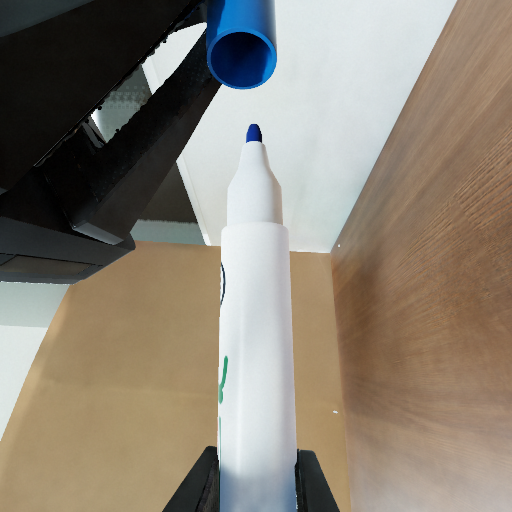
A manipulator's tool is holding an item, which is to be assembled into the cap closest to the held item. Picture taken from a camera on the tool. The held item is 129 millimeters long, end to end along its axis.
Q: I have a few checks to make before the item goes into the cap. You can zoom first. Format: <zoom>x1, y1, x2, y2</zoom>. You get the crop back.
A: <zoom>130, 0, 410, 280</zoom>
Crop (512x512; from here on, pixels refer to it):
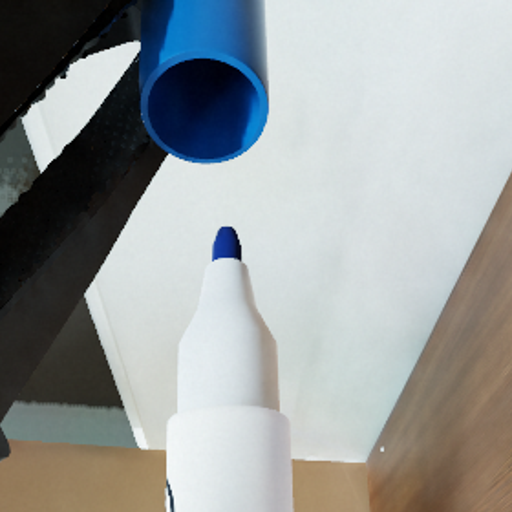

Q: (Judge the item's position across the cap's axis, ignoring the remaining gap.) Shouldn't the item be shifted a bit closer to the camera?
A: Yes

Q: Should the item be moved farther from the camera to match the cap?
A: No

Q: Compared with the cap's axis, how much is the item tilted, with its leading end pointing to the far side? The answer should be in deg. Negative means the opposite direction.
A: 1

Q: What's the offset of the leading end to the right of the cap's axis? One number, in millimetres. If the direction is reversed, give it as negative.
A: 3
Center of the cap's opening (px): (204, 114)
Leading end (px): (226, 227)
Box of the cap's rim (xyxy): [147, 59, 260, 158]
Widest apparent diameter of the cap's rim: 114 px
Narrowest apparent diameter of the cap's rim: 100 px
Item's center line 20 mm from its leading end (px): (227, 366)
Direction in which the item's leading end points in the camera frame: [-0.01, -0.98, 0.17]
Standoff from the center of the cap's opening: 8 mm
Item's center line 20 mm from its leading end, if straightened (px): (229, 367)
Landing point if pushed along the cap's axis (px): (225, 175)
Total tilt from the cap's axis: 1°
